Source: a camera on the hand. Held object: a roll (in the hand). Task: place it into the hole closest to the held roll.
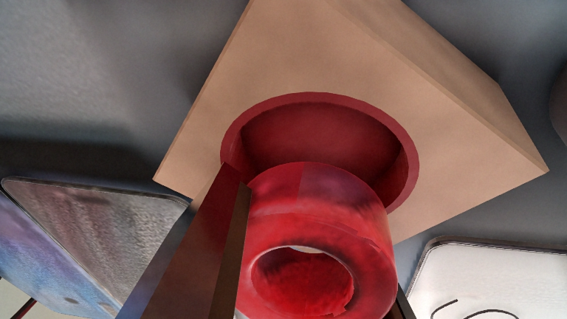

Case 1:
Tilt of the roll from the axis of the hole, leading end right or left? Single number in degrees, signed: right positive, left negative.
1.3
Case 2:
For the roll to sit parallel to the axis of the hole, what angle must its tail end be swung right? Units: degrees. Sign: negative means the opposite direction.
1.3
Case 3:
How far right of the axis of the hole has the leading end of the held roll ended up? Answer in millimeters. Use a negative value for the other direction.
-0.1
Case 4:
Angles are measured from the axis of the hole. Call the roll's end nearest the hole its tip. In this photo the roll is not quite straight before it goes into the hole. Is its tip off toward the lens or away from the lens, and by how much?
Away from the lens, 13.9°
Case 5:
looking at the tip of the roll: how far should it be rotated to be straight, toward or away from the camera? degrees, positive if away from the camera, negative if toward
-13.9°
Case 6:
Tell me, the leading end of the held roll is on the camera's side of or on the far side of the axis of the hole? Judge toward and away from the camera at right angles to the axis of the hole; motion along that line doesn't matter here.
far side
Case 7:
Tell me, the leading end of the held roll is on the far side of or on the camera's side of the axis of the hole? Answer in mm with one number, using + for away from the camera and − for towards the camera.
9.9
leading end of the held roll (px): [309, 223]
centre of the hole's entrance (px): [315, 174]
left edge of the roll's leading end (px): [236, 213]
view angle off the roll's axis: 42.5°
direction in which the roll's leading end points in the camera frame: [0.16, -0.51, 0.84]
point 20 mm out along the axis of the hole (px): [304, 272]
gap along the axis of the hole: 4.7 mm
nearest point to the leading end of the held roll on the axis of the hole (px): [313, 193]
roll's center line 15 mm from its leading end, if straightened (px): [301, 296]
